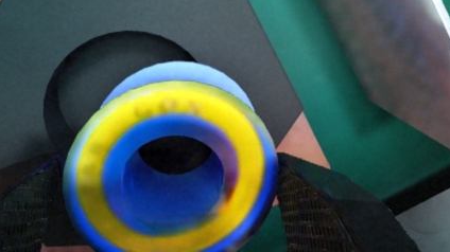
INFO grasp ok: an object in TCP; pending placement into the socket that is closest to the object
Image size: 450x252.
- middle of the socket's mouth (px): (129, 111)
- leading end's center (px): (176, 138)
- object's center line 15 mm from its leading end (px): (179, 172)
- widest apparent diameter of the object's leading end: 166 px
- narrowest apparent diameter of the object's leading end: 148 px
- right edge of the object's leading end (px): (257, 139)
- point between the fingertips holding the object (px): (174, 160)
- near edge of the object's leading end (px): (179, 58)
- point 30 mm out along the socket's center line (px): (116, 185)
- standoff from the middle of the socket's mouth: 1.7 mm
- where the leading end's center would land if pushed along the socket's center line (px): (175, 135)
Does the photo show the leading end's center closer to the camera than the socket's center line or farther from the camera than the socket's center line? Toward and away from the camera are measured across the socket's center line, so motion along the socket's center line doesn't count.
farther
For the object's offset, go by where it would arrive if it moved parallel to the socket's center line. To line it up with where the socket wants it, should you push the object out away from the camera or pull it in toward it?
Pull in
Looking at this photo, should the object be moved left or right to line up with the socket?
It should be moved left.
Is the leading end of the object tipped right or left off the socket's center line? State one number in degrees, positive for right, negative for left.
0
